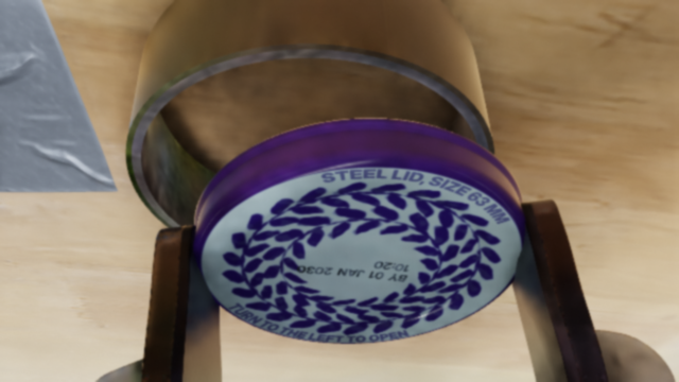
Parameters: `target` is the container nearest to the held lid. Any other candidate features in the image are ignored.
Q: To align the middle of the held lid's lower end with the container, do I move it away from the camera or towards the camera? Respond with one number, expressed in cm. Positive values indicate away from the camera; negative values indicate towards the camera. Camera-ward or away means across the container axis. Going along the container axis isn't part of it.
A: 0.56
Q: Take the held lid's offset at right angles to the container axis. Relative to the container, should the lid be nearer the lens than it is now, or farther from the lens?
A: Farther
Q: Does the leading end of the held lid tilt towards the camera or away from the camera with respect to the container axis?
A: Away
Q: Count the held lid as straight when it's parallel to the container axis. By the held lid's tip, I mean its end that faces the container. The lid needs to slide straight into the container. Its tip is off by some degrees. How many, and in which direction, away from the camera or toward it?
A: 4 degrees, away from the camera.
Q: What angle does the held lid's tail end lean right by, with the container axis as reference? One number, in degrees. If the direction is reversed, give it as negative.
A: 1
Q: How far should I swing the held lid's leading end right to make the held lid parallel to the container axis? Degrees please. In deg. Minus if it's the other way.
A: 1
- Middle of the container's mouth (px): (313, 183)
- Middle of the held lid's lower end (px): (358, 234)
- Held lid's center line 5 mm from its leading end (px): (360, 254)
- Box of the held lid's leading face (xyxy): [194, 116, 521, 312]
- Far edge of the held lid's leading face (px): (356, 312)
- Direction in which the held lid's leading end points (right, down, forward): [-0.04, -0.77, 0.64]
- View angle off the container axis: 54 deg
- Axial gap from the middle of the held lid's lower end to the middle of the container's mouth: 1.73 cm
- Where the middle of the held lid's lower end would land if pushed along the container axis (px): (355, 167)
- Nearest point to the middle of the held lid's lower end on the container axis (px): (312, 248)
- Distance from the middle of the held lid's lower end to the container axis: 1.13 cm
